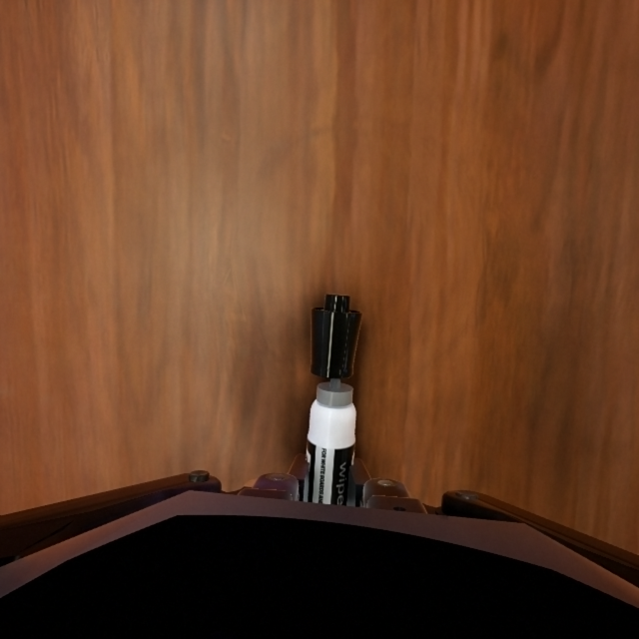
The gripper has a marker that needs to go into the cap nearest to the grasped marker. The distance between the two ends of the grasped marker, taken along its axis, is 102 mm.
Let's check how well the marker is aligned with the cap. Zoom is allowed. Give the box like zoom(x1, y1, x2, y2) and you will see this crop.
zoom(260, 350, 430, 520)
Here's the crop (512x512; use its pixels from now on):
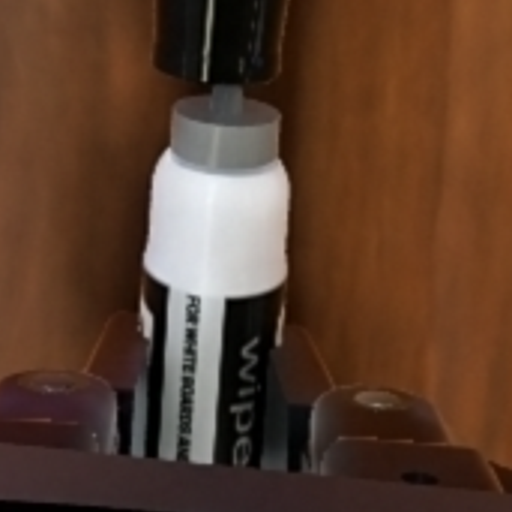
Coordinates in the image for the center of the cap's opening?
[214, 68]
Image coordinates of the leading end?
[228, 79]
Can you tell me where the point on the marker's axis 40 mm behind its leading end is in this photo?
[205, 396]
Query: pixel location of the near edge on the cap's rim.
[213, 83]
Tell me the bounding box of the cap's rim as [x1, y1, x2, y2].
[156, 53, 272, 84]
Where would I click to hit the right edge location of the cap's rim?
[273, 73]
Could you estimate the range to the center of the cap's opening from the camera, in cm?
13.0 cm
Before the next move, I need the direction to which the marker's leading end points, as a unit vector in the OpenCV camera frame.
[0.07, -0.99, -0.10]
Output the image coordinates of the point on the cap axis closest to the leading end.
[214, 77]
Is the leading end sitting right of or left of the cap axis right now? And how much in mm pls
Right, 2 mm
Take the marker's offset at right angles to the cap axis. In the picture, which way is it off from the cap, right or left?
right
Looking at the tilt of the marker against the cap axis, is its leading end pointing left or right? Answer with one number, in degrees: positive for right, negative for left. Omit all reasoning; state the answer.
-1
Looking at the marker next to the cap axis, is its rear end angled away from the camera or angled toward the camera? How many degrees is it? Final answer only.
0°
